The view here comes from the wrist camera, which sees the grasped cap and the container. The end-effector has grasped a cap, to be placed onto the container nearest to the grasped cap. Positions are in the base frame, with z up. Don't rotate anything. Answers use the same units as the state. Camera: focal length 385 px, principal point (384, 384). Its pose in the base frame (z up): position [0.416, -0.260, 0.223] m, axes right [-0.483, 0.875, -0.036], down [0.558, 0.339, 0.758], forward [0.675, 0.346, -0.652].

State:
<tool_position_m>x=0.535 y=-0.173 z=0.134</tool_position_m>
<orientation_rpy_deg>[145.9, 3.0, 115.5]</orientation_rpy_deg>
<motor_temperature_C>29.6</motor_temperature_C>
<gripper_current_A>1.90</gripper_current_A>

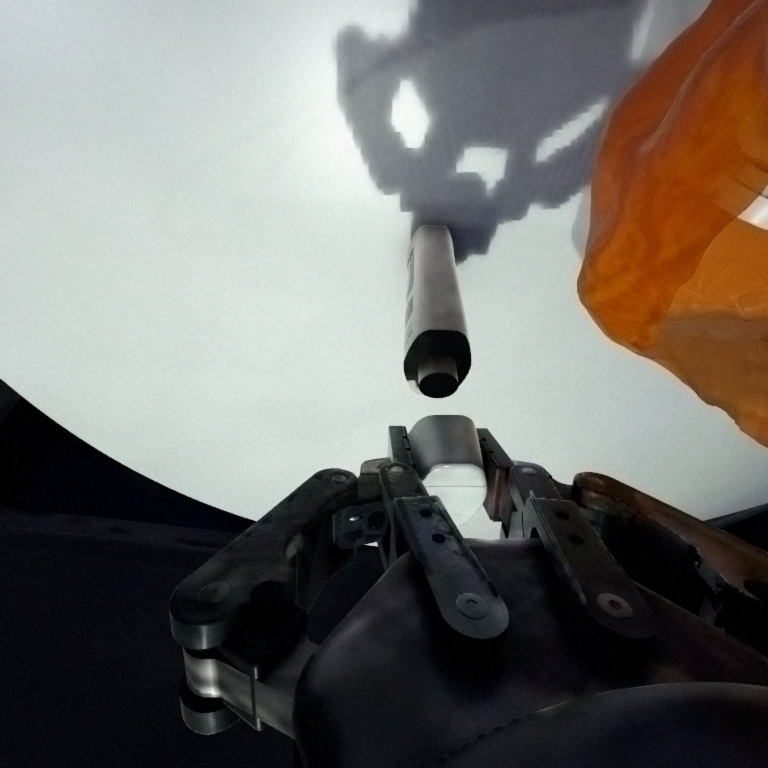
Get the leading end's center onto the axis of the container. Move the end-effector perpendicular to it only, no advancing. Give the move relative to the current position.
x=-0.006 y=-0.002 z=0.000
